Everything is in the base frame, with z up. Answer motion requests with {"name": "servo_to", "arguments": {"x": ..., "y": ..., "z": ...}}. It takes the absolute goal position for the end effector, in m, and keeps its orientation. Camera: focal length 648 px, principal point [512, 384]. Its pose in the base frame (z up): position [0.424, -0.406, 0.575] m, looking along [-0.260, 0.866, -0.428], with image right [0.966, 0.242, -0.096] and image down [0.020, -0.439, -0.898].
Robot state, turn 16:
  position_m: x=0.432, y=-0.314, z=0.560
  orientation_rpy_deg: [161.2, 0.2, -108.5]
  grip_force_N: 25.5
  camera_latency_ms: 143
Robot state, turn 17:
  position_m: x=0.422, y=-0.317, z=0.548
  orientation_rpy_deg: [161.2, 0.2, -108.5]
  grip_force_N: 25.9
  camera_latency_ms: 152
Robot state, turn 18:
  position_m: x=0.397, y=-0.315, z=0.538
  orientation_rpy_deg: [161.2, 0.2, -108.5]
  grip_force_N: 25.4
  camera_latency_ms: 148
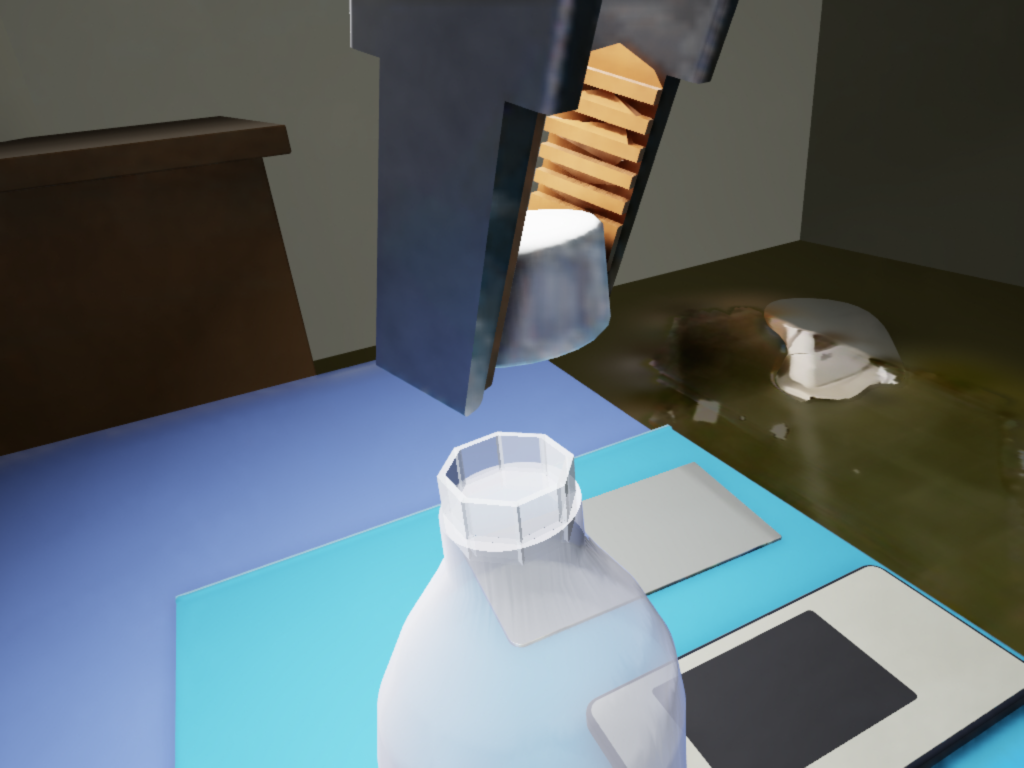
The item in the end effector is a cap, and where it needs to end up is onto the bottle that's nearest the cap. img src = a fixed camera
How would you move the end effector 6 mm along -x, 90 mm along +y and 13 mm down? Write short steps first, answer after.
Now at x=0.397, y=-0.315, z=0.538
Move by x=-0.006, y=0.090, z=-0.013
x: 0.397 - 0.006 = 0.391
y: -0.315 + 0.090 = -0.225
z: 0.538 - 0.013 = 0.525
Answer: {"name": "servo_to", "arguments": {"x": 0.391, "y": -0.225, "z": 0.525}}

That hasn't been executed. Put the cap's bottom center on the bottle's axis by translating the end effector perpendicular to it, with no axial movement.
{"name": "servo_to", "arguments": {"x": 0.392, "y": -0.313, "z": 0.538}}

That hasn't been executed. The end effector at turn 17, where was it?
x=0.422, y=-0.317, z=0.548
